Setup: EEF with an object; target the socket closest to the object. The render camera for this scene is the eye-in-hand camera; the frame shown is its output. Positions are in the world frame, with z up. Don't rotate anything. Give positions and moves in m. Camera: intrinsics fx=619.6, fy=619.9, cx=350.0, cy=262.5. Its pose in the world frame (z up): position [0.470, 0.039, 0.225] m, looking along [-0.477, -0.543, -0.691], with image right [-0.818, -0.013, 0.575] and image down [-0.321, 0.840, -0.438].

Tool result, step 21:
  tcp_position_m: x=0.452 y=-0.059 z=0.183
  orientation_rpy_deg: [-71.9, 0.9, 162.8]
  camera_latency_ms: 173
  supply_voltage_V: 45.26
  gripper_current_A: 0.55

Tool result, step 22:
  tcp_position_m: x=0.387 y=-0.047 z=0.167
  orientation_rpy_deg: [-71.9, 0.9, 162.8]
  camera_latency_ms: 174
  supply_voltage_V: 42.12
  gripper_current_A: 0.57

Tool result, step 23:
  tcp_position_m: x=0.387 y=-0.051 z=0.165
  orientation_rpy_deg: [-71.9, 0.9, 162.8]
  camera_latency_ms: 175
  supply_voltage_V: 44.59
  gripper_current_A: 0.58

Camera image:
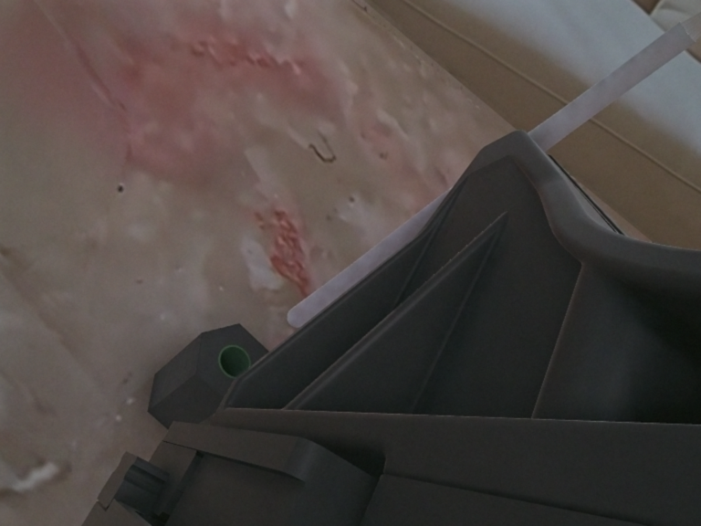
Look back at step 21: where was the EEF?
x=0.452 y=-0.059 z=0.183
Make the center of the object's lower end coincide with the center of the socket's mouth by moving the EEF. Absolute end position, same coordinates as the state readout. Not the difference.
x=0.391 y=-0.047 z=0.134
